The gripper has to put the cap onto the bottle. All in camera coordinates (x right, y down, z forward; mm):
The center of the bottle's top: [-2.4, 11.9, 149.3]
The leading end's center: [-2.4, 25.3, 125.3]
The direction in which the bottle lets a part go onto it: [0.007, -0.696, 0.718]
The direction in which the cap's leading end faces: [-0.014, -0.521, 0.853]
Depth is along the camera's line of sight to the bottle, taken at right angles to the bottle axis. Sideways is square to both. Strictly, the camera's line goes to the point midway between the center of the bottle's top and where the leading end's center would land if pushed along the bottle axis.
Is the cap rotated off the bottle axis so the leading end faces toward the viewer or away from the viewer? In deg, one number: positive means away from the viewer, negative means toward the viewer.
13
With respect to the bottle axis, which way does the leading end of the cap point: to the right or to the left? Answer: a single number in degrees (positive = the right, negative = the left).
-1
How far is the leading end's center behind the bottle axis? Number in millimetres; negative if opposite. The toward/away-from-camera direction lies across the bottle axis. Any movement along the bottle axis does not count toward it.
-7.1
